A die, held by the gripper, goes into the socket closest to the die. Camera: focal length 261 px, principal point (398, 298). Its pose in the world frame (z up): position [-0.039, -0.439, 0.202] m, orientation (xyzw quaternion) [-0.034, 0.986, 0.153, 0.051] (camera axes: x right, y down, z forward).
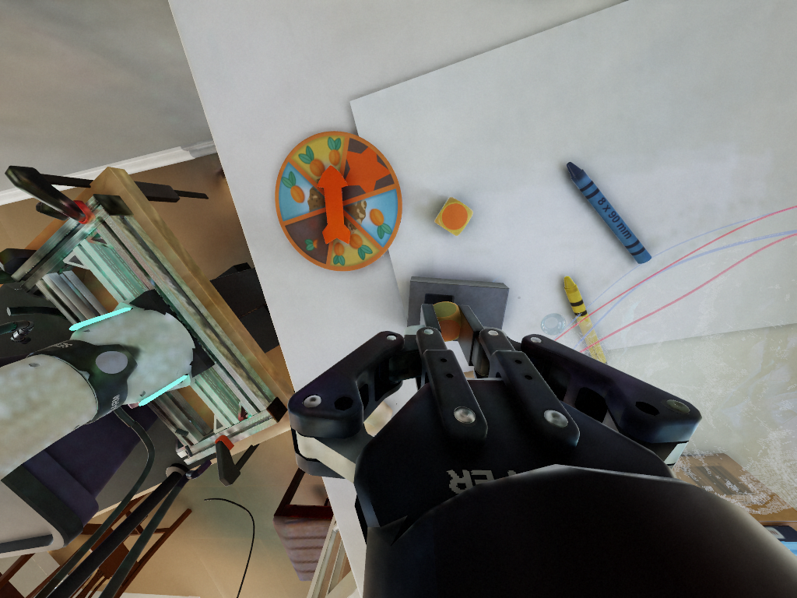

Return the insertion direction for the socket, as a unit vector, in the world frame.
[0.00, 0.00, -1.00]
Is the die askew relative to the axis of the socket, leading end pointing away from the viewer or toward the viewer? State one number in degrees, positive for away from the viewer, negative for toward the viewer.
-15
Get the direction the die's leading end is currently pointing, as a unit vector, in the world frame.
[0.12, -0.23, -0.97]
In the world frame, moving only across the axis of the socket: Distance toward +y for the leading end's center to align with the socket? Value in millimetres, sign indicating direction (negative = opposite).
1
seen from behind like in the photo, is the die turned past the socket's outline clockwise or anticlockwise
anticlockwise
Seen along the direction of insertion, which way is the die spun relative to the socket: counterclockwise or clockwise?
It's spun counterclockwise.
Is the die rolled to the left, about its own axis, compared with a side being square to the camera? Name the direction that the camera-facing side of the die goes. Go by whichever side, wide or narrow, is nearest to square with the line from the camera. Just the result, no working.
no
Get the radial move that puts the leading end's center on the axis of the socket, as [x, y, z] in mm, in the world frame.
[2.4, 1.4, 0.0]
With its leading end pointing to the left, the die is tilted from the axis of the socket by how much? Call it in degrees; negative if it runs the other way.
4
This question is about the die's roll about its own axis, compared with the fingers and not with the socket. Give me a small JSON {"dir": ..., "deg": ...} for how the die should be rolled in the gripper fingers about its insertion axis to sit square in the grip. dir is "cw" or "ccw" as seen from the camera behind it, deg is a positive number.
{"dir": "cw", "deg": 13}
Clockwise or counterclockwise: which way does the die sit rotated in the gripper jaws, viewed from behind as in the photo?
Counterclockwise
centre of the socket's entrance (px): (438, 308)
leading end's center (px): (442, 313)
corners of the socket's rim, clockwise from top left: (425, 293), (454, 295), (451, 322), (422, 320)
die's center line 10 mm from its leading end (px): (444, 321)
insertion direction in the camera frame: [0.11, -0.30, 0.95]
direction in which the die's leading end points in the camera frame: [0.00, -0.52, 0.86]
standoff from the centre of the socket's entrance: 13 mm
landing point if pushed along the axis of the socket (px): (441, 306)
